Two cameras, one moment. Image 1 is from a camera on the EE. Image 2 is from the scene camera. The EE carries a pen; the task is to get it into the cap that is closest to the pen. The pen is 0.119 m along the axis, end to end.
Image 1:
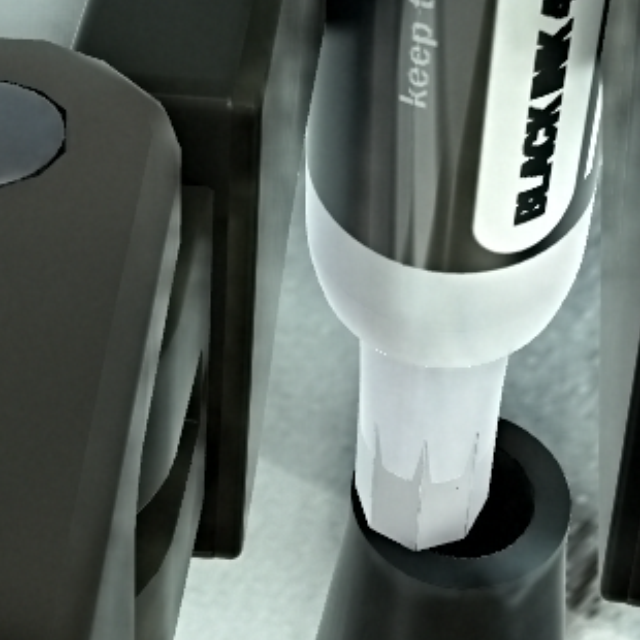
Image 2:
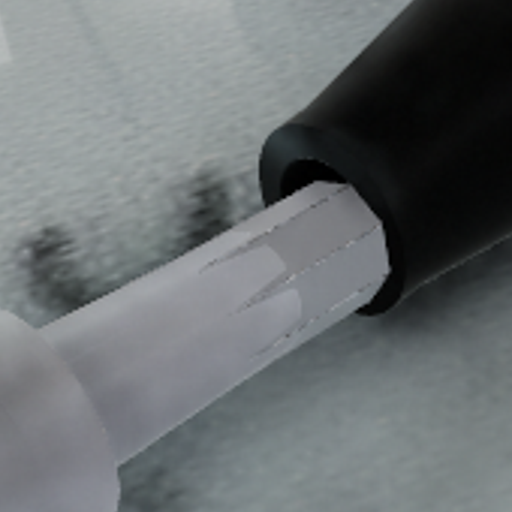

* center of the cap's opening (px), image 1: (461, 494)
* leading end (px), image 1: (421, 489)
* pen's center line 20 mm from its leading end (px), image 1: (436, 328)
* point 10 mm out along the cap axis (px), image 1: (473, 399)
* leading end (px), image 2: (343, 242)
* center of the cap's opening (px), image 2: (329, 225)
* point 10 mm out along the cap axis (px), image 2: (231, 299)
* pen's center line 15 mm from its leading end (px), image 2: (189, 333)
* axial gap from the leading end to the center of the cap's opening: 1.4 mm
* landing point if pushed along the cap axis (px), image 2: (356, 232)
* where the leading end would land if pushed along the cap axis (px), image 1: (419, 502)
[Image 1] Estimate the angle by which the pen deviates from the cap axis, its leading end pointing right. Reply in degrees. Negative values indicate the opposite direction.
0
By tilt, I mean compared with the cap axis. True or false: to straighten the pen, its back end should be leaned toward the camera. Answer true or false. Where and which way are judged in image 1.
false
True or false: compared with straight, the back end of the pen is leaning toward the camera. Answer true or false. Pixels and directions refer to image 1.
true
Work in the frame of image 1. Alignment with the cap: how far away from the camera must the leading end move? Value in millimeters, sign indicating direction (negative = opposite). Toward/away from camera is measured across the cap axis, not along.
1.1
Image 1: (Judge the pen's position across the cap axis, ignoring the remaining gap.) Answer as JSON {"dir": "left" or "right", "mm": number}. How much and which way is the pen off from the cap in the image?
{"dir": "left", "mm": 2.8}
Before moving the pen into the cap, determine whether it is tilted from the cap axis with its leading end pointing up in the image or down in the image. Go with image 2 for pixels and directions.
down
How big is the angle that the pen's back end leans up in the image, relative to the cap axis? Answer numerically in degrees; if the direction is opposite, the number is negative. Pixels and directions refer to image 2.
5
